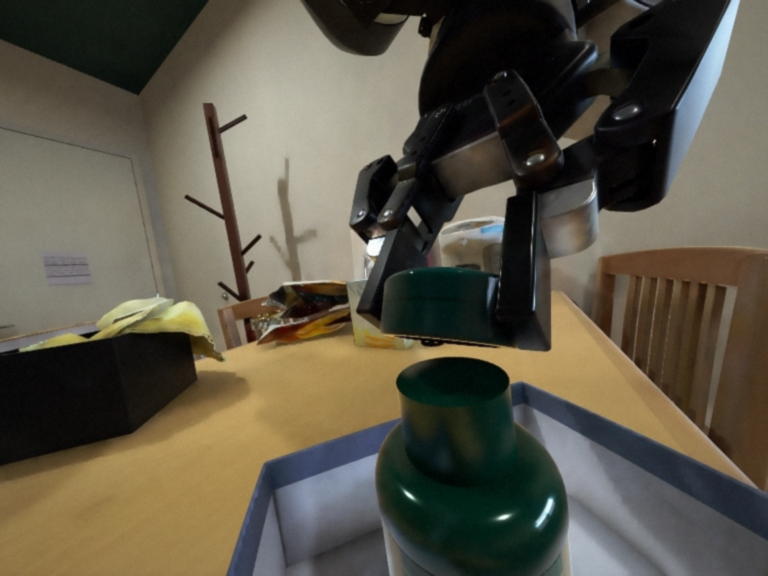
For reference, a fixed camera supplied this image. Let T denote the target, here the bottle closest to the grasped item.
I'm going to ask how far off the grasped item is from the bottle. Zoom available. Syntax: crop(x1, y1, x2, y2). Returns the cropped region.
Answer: crop(360, 240, 610, 490)
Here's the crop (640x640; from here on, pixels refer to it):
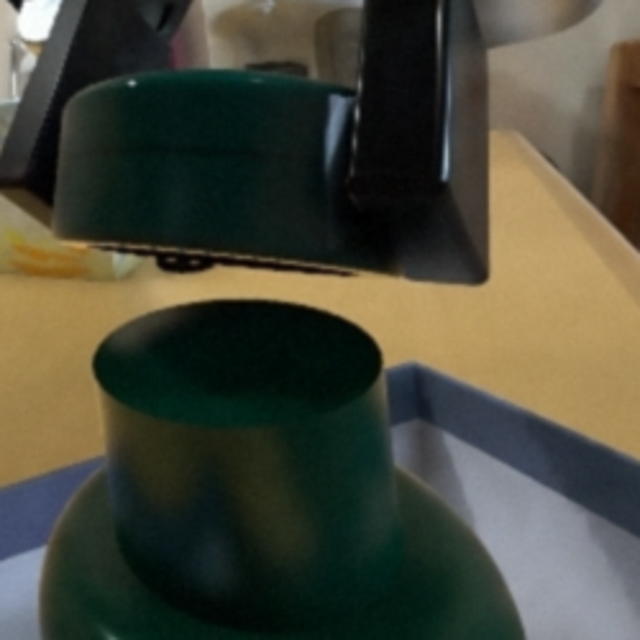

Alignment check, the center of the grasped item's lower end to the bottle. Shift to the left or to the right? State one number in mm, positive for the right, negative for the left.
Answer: 0.2

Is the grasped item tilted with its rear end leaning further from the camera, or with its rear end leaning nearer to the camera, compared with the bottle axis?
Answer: Further

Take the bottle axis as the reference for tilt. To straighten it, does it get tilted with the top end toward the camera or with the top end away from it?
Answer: Top toward

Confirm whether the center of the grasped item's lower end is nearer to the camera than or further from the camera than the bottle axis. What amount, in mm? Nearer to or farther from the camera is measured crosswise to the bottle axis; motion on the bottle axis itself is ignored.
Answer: 4.6 mm further

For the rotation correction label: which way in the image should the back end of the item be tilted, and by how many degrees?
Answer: Left, 10°

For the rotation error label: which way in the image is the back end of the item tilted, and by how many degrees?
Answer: Right, 10°

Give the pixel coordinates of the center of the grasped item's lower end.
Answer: [215, 260]

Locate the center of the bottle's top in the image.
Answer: [228, 349]

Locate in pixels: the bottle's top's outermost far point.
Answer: [222, 298]

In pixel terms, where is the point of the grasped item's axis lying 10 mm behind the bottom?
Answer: [220, 177]

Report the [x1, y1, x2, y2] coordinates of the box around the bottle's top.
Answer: [92, 298, 384, 427]

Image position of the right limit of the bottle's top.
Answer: [378, 343]

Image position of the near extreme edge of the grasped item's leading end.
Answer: [228, 254]

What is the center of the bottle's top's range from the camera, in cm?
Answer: 7.7 cm

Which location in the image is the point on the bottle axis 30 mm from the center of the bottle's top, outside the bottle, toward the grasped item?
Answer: [196, 84]

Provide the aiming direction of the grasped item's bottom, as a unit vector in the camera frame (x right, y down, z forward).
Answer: [-0.11, 0.97, -0.22]

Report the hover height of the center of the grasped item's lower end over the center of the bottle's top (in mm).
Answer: 8.8

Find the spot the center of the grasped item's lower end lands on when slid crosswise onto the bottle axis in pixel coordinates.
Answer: [219, 273]

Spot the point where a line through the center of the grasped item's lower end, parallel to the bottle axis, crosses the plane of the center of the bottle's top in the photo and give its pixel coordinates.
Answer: [224, 332]
